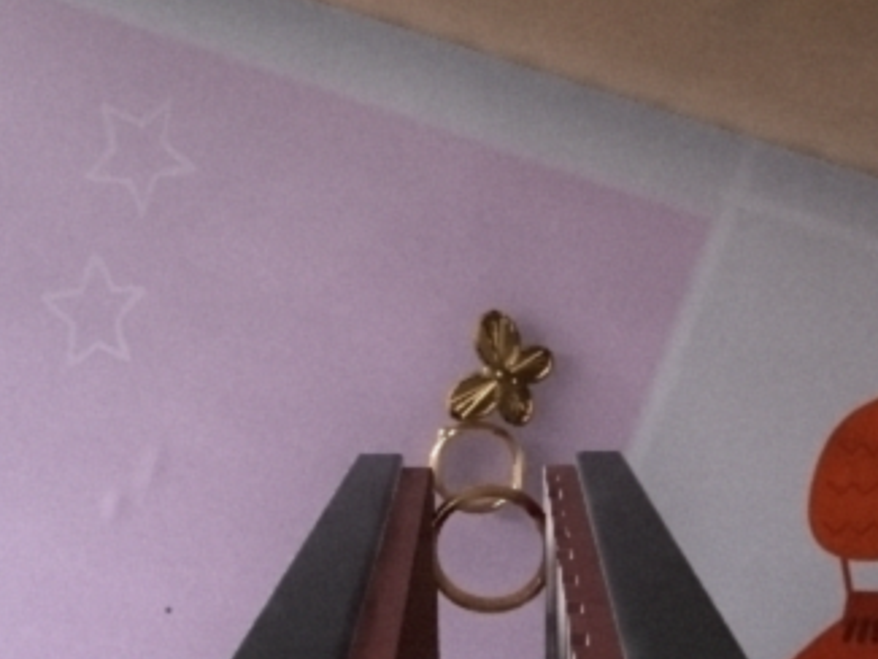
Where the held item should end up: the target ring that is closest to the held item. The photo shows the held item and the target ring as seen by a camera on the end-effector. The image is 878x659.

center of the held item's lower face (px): (493, 542)
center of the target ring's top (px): (474, 468)
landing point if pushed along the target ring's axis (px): (494, 453)
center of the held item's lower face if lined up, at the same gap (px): (466, 563)
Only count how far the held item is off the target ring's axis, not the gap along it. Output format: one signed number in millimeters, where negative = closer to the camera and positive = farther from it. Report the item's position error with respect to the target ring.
-2
